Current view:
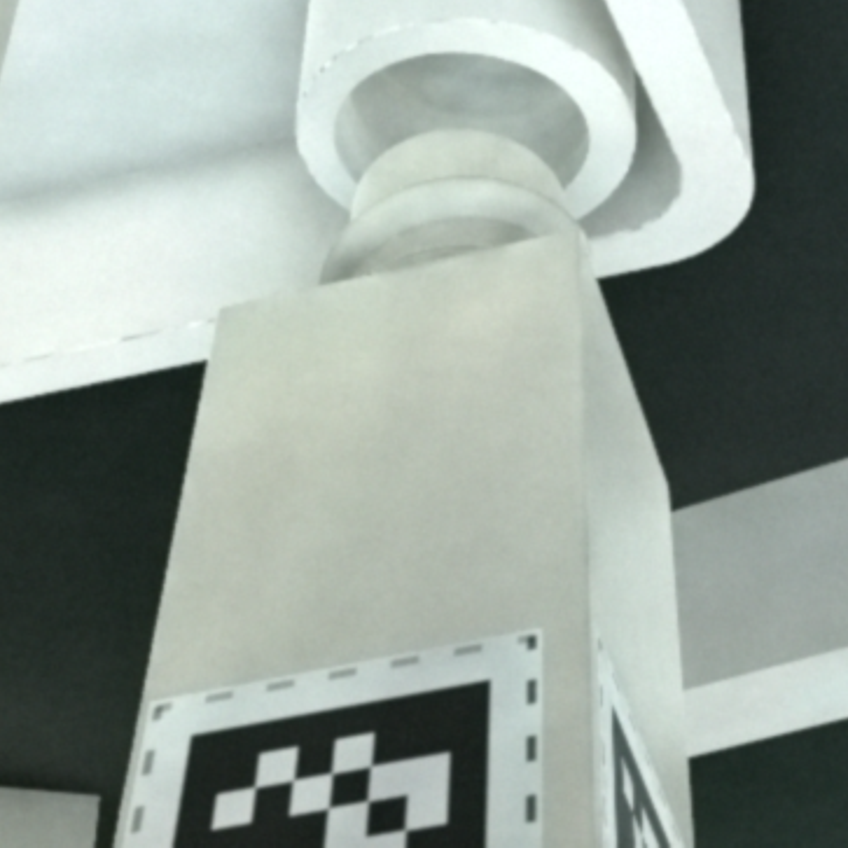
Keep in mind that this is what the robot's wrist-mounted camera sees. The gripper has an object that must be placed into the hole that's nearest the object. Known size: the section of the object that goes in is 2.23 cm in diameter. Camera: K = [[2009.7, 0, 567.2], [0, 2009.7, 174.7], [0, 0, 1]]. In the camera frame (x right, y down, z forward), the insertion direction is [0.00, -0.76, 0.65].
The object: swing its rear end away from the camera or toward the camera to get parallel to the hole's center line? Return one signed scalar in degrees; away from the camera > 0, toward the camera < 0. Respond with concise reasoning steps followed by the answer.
If it were straight, the object would be seen about 50° from end-on
It's seen about 38° from end-on
Its rear end leans 50 - 38 = 12° toward the camera, so its leading end points away from the camera
Answer: +12
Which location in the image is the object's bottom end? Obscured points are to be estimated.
(461,210)
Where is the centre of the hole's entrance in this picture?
(461,140)
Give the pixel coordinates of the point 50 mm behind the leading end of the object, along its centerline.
(440,629)
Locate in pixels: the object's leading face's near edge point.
(465,122)
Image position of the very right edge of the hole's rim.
(587,146)
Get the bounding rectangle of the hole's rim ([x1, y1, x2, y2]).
[334, 53, 587, 220]
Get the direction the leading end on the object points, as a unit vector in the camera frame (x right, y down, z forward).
[-0.01, -0.60, 0.80]
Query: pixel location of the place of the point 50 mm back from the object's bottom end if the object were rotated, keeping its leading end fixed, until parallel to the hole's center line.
(439,709)
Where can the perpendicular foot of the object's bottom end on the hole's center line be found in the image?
(458,211)
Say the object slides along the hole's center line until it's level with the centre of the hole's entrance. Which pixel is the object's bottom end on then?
(464,139)
